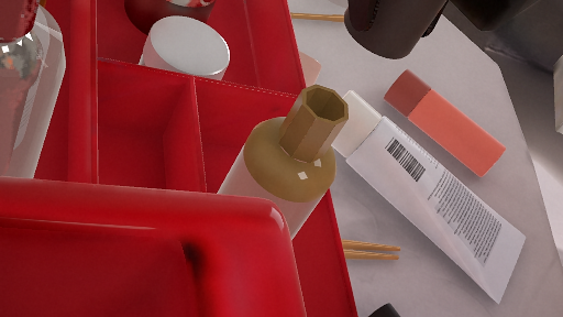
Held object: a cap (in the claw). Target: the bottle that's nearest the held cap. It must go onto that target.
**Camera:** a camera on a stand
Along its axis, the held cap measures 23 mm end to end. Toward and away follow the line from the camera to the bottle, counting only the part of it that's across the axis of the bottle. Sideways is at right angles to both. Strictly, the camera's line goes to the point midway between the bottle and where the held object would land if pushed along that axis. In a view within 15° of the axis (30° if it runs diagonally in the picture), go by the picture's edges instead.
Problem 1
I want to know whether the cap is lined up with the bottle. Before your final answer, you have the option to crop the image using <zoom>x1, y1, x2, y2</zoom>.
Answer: <zoom>250, 0, 500, 250</zoom>
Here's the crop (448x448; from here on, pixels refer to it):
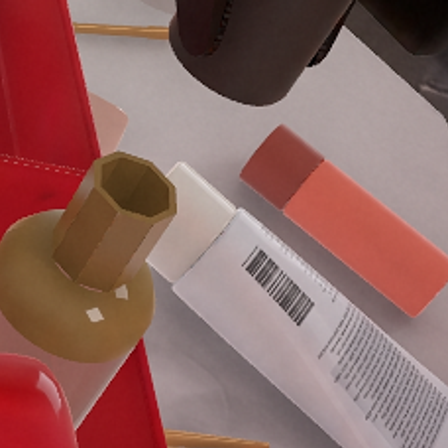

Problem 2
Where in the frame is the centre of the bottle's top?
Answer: (135, 186)

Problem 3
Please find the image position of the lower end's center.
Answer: (226, 61)

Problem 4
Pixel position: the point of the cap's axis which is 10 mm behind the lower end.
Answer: (257, 13)

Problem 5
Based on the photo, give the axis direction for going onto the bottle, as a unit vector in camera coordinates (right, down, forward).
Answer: [-0.38, 0.62, 0.68]

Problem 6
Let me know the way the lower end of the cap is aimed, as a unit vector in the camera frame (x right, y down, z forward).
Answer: [-0.41, 0.64, 0.65]

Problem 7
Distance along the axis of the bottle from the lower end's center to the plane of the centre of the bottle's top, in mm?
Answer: 37 mm

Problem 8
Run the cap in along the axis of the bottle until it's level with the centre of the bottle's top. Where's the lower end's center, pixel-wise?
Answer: (130, 211)

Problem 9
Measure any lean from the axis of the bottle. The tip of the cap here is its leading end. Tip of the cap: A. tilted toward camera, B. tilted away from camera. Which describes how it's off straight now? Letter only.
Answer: A

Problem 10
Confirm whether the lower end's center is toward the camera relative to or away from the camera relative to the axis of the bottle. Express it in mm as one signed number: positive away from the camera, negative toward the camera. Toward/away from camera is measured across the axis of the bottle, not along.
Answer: -7

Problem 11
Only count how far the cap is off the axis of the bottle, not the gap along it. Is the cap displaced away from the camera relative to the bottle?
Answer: No

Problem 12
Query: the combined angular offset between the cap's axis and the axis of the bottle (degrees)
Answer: 3 deg
